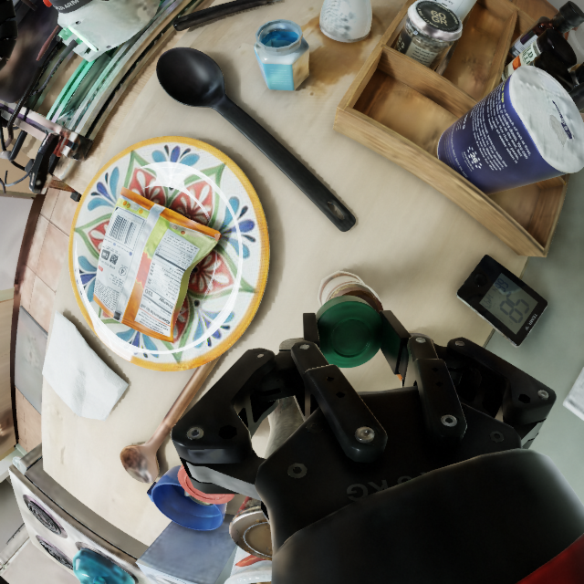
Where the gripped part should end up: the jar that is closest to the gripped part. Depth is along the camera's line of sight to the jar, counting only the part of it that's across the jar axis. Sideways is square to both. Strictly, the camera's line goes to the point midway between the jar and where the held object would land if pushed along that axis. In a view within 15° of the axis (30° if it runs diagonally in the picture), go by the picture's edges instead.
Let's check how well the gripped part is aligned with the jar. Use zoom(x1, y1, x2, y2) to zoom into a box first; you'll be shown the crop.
zoom(280, 280, 400, 400)
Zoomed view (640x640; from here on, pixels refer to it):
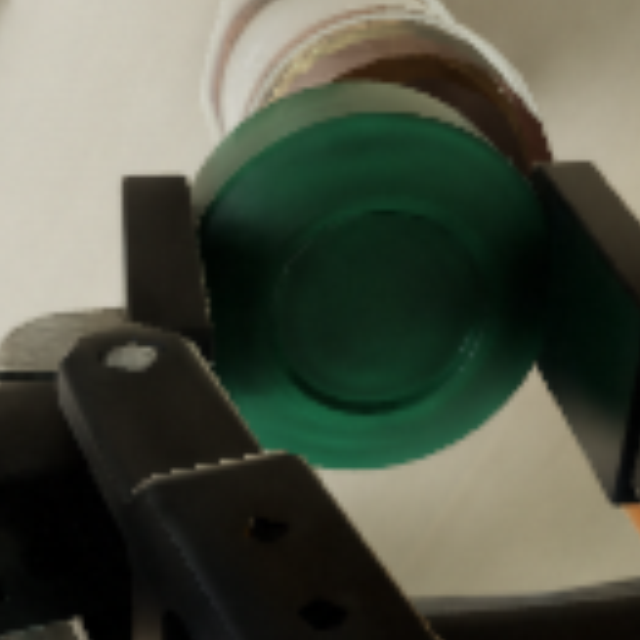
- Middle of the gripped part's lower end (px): (348,249)
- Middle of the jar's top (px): (413,202)
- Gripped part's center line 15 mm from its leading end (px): (371,299)
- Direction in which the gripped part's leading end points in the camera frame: [0.01, -0.24, 0.97]
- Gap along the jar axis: 4.0 mm
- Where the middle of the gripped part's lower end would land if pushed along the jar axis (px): (344,240)
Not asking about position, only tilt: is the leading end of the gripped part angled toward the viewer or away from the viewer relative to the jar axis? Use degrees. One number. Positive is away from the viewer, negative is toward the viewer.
-6
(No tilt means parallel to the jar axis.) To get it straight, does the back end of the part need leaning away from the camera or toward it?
Toward the camera
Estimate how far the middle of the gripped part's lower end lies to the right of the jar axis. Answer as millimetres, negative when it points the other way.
-9.2
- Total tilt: 6°
